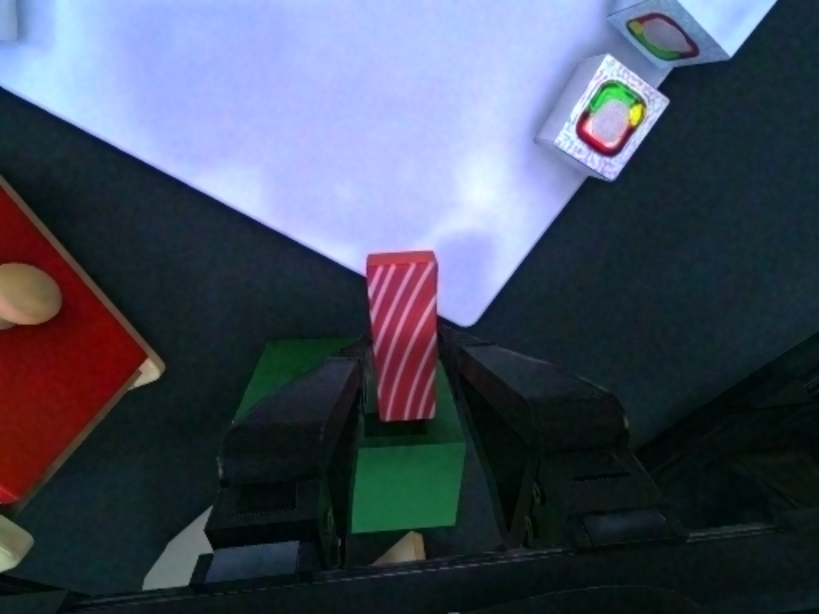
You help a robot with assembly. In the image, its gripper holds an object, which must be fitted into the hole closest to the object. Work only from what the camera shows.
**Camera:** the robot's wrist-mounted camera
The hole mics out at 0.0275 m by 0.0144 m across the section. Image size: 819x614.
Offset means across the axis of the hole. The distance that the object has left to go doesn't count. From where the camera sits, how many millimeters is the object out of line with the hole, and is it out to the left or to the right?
5 mm, to the right

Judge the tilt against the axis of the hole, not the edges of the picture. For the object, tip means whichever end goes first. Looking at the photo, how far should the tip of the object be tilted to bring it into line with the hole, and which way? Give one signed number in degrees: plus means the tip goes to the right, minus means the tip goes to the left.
-3°

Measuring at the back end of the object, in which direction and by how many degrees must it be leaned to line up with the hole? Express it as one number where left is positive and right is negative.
-3°

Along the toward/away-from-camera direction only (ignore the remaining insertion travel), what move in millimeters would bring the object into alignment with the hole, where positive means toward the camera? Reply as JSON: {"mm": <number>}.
{"mm": 4}

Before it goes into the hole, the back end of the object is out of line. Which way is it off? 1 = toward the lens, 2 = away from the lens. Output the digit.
1

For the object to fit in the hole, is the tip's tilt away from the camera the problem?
Yes
